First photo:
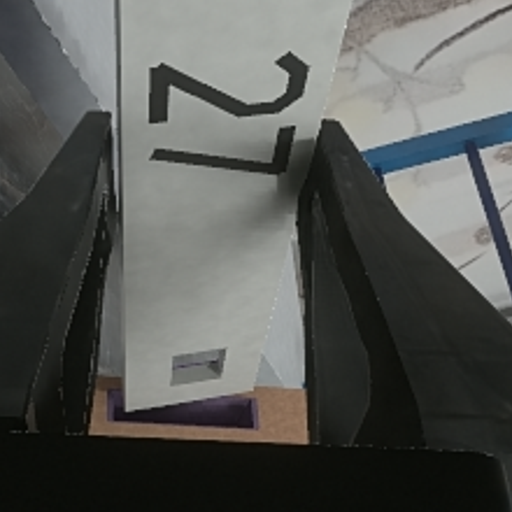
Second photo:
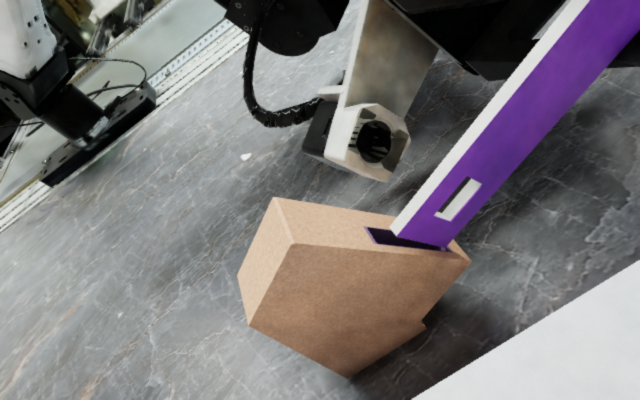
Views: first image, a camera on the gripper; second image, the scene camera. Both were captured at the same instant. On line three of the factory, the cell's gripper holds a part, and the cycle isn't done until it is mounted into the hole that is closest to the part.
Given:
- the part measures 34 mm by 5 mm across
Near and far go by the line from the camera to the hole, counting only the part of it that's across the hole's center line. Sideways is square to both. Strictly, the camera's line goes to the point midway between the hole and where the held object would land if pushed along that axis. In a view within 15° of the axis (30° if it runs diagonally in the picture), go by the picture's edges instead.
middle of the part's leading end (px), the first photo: x=188, y=392
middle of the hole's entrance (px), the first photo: x=184, y=409
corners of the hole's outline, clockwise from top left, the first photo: x=113, y=389, x=251, y=398, x=254, y=428, x=112, y=421
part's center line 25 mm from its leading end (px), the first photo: x=193, y=349
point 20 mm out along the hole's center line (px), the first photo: x=201, y=373
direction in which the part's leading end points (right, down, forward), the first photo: [-0.08, 0.62, 0.78]
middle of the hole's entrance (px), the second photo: x=410, y=240
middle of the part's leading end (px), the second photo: x=418, y=238
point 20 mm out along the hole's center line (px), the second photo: x=440, y=198
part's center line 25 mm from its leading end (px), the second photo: x=464, y=185
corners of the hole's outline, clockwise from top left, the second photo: x=366, y=227, x=438, y=237, x=450, y=251, x=377, y=243
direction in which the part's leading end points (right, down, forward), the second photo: [-0.54, 0.77, 0.33]
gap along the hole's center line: 3.5 mm
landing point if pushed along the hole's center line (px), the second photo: x=413, y=245
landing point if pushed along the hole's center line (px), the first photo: x=185, y=398
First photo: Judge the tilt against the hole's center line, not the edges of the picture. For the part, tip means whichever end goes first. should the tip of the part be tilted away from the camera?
no
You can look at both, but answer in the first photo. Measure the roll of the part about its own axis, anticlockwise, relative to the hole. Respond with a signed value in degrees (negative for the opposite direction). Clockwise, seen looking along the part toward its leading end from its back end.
9
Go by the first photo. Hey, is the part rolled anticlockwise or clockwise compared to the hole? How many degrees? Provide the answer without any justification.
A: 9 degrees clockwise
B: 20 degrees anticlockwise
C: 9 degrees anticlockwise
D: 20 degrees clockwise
C
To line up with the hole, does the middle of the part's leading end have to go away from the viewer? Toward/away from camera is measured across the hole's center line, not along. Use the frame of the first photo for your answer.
no
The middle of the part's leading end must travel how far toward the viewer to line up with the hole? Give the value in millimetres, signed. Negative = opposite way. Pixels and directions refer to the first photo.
2.9
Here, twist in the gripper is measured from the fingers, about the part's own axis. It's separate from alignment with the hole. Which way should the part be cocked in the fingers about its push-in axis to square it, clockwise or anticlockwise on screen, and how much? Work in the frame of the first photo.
clockwise, 12°
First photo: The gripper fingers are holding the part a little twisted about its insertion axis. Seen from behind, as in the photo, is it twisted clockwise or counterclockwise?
Counterclockwise
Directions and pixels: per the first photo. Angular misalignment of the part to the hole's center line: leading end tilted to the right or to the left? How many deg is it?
8 degrees right
